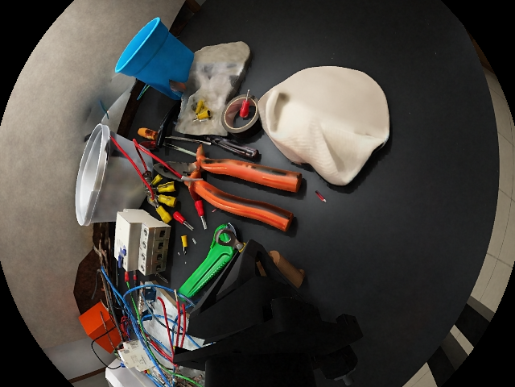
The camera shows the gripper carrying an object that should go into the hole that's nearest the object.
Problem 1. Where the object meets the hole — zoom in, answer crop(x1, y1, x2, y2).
crop(190, 210, 290, 310)
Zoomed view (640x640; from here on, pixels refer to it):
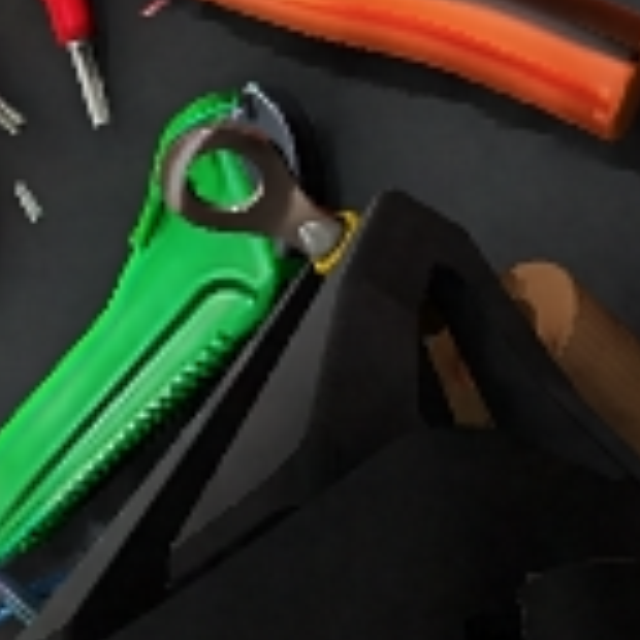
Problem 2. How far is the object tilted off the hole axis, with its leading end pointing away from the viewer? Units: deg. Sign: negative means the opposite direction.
+1.4
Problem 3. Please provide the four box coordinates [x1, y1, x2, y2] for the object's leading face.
[413, 260, 470, 339]
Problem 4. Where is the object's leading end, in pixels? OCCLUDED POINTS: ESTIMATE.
(441, 300)
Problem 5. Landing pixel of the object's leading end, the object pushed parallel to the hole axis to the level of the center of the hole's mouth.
(484, 336)
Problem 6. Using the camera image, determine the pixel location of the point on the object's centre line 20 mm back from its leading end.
(325, 236)
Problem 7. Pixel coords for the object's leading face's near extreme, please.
(458, 314)
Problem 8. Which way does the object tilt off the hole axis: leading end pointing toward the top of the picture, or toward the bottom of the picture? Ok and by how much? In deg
up, 10.4 degrees
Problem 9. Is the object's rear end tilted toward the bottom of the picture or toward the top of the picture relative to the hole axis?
down
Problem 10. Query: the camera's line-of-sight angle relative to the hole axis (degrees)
57.8 degrees
